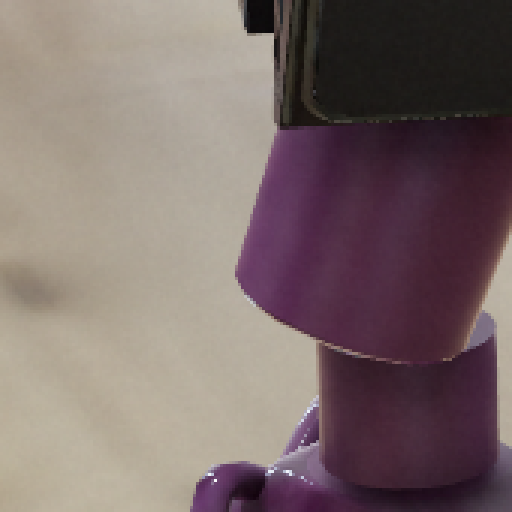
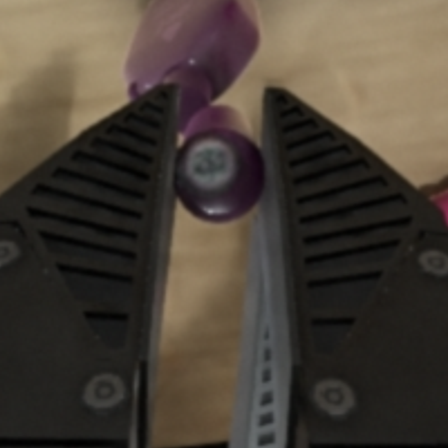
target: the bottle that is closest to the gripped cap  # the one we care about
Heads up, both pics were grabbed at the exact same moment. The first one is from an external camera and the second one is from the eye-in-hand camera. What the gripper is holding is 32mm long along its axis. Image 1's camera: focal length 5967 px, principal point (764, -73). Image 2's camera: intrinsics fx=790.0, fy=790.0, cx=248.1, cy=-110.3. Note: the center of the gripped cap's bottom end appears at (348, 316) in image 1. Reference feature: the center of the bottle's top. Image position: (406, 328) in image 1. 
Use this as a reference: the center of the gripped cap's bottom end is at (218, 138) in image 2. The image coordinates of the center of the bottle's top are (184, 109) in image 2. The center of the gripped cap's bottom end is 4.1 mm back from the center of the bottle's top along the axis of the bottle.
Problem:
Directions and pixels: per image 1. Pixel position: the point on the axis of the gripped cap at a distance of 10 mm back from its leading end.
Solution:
(398, 170)
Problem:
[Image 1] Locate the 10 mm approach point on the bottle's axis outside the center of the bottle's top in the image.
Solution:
(401, 180)
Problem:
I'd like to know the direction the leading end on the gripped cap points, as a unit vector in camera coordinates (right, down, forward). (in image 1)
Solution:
[-0.33, 0.92, 0.22]
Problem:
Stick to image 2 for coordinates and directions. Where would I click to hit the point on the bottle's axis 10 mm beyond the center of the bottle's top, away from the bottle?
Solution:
(181, 134)
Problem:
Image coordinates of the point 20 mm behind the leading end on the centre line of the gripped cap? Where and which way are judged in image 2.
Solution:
(219, 161)
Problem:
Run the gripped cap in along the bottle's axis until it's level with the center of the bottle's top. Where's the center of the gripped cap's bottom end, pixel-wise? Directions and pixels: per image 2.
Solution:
(219, 128)
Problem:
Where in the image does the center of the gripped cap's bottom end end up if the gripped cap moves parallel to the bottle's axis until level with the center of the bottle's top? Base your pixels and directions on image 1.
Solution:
(350, 378)
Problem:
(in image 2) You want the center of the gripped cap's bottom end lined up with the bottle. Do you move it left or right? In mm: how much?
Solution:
8 mm left
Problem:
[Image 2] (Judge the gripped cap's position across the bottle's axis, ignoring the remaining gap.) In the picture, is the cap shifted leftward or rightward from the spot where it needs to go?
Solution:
It's shifted rightward.
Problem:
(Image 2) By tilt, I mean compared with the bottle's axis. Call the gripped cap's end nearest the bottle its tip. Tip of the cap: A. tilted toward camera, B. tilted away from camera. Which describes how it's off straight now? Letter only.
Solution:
B
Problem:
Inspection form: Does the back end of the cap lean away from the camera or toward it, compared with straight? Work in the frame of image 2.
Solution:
The back end leans 19.9° toward the camera.
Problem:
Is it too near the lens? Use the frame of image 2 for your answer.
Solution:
No
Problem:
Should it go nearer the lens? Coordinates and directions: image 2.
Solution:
Yes
